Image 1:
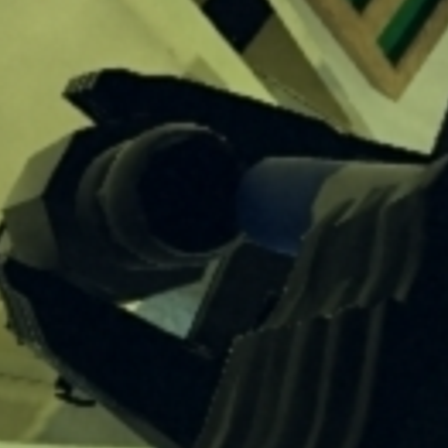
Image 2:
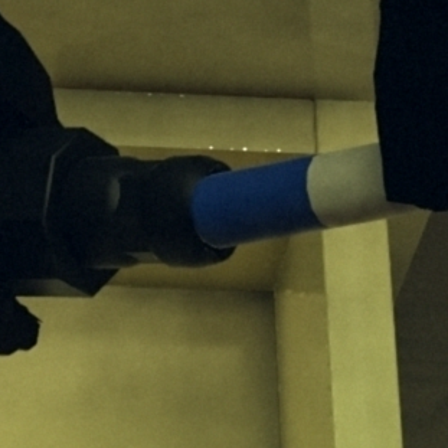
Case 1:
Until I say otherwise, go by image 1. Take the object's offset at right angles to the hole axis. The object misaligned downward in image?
Yes
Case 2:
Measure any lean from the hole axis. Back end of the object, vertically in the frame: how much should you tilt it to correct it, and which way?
9°, up
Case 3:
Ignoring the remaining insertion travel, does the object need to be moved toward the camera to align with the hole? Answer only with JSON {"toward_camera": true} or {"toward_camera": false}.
{"toward_camera": true}
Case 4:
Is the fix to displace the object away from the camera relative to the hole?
No
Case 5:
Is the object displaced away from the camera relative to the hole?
Yes
